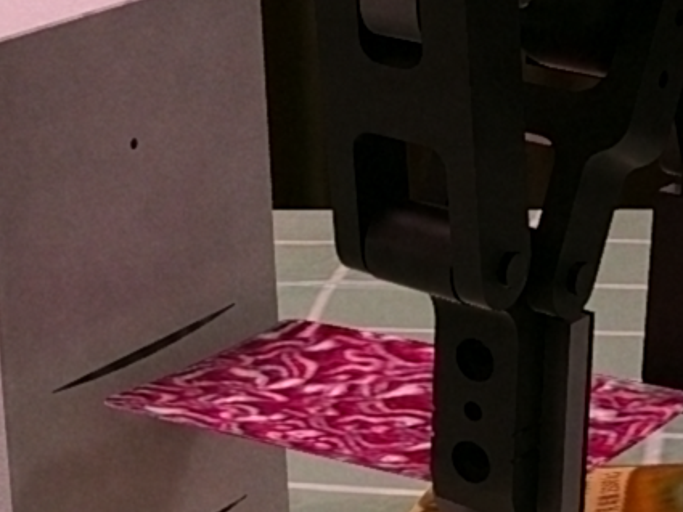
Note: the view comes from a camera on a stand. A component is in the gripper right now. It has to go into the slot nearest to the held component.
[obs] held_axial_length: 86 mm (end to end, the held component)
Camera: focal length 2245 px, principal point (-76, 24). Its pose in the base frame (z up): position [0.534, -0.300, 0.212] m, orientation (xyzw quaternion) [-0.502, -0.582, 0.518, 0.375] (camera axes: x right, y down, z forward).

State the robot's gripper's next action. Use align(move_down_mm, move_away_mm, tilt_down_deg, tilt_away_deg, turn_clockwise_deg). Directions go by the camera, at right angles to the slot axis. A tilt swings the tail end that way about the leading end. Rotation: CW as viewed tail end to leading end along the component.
align(-0.1, 0.2, 0, 3, 0)
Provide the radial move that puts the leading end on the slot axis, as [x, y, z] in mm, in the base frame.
[-0.2, 0.1, 0.0]
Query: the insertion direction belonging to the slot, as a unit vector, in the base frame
[-0.50, -0.86, 0.00]
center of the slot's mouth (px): (148, 350)
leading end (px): (195, 360)
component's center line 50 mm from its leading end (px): (425, 408)
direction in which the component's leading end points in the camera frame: [-0.70, -0.06, 0.71]
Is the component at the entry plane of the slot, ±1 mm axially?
no
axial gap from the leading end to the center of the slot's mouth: 11.3 mm
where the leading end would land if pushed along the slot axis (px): (147, 351)
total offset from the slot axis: 0.2 mm
